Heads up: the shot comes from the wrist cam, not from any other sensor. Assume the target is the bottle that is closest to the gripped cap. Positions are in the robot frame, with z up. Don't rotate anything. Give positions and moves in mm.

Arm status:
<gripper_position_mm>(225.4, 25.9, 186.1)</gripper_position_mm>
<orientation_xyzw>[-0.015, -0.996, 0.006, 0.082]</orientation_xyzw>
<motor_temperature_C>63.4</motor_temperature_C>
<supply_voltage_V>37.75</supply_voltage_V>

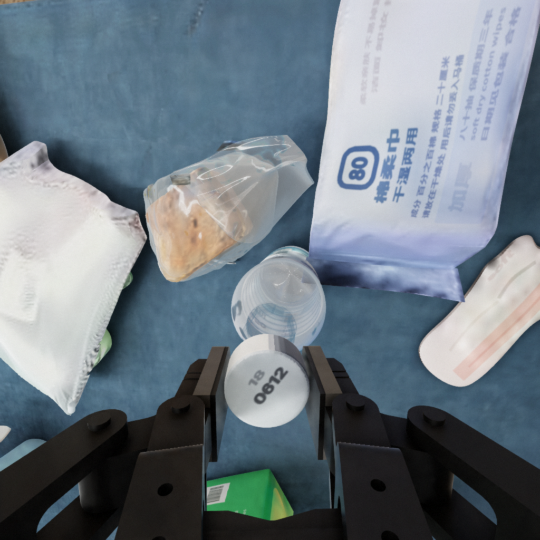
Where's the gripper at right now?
(225.4, 25.9, 186.1)
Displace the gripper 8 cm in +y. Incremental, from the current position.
(0.0, 80.0, 0.0)
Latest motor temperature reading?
63.4 C
